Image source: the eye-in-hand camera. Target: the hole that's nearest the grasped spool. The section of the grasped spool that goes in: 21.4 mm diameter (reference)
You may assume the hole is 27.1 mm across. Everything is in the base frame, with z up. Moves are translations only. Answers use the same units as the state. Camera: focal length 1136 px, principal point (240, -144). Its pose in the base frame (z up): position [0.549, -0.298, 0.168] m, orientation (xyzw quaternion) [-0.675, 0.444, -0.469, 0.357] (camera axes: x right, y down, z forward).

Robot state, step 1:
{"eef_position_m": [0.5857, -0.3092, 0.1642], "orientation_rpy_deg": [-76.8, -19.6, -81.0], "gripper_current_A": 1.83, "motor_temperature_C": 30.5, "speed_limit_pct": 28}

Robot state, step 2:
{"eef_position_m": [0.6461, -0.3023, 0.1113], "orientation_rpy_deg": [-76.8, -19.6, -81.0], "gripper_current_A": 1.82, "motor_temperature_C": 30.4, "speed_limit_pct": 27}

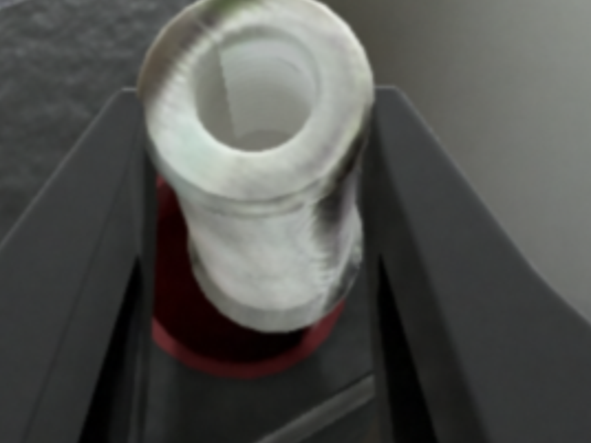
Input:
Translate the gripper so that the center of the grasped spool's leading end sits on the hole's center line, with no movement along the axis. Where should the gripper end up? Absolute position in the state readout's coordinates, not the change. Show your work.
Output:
Now at [0.6461, -0.3023, 0.1113]
Move by [0.0003, 0.0037, 0.0002]
x: 0.6461 + 0.0003 = 0.6464
y: -0.3023 + 0.0037 = -0.2986
z: 0.1113 + 0.0002 = 0.1115
=> [0.6464, -0.2986, 0.1115]
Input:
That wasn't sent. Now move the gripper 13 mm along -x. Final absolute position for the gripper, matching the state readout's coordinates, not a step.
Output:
[0.6331, -0.3023, 0.1113]
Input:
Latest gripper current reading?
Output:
1.82 A
